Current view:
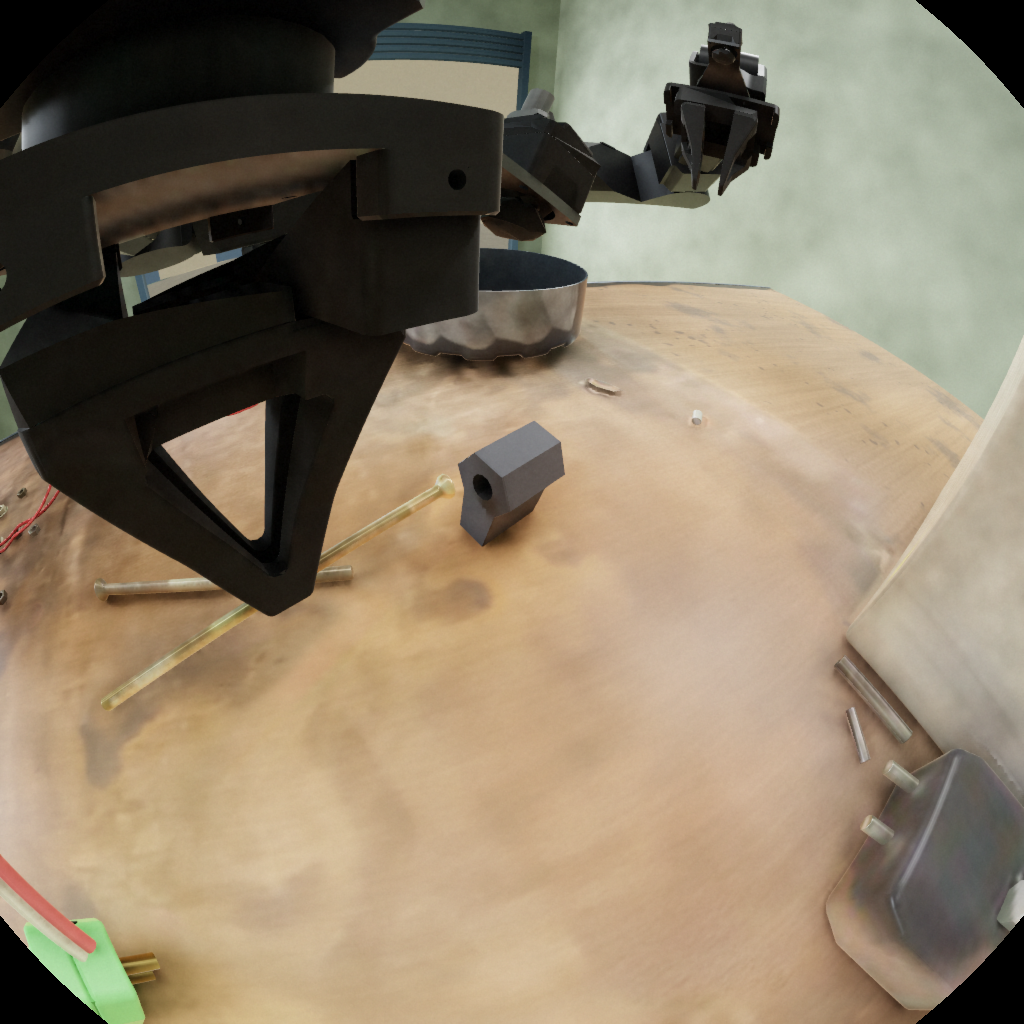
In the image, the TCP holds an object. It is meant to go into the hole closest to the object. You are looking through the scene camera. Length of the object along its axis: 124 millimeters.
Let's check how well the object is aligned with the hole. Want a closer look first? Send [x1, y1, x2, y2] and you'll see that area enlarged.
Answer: [340, 380, 540, 580]
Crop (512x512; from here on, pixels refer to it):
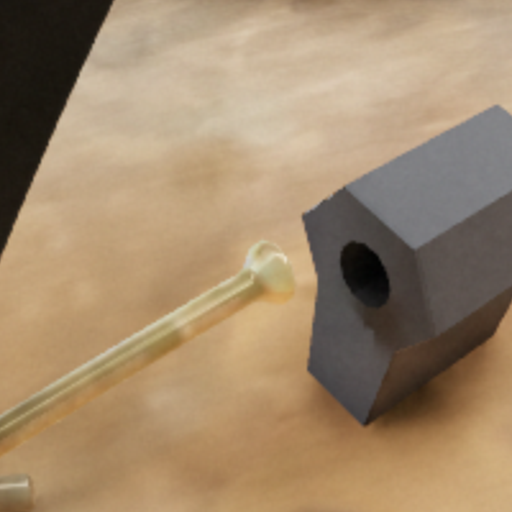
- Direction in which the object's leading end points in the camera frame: [0.71, -0.48, 0.51]
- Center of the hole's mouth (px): [364, 275]
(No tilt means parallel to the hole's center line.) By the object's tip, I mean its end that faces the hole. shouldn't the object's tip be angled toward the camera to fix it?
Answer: no
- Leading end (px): [278, 269]
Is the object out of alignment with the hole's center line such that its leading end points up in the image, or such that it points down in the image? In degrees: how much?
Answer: 0°
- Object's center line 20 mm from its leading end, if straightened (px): [146, 347]
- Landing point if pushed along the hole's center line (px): [335, 236]
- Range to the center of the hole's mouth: 14.4 cm
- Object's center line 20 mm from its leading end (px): [144, 348]
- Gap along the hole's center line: 9 mm
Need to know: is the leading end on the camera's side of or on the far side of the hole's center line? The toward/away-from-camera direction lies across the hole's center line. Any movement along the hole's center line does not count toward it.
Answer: Far side
